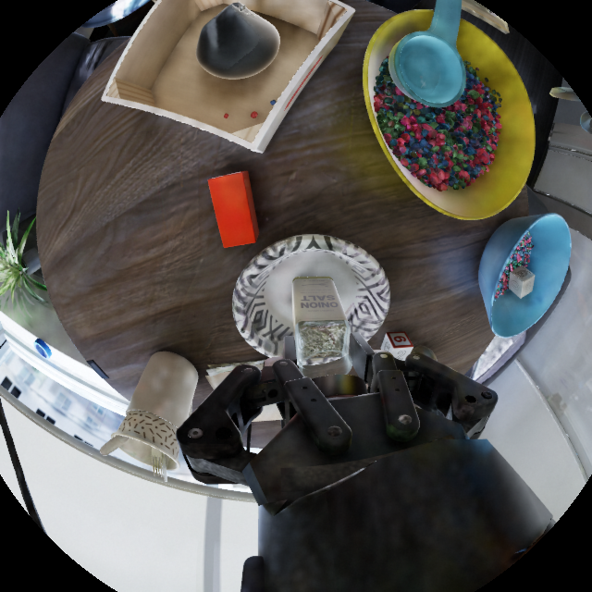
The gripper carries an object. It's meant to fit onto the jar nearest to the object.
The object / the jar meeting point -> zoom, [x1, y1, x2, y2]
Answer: [240, 300, 380, 440]
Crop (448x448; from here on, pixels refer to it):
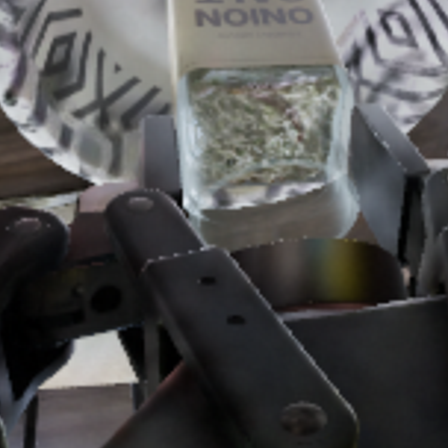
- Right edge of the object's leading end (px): [402, 273]
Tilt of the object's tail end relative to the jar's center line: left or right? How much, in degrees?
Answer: 2.6° left
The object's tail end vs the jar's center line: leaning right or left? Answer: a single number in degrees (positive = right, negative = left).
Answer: -2.6
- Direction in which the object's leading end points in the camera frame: [-0.04, -0.67, 0.74]
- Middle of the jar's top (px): [276, 218]
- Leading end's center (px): [288, 292]
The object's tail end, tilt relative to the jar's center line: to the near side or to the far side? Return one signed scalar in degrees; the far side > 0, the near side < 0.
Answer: +9.4
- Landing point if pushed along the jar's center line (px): [269, 187]
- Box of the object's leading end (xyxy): [172, 237, 402, 334]
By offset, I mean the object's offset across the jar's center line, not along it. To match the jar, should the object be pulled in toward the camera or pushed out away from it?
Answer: Pushed out
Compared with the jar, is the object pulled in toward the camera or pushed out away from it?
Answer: Pulled in
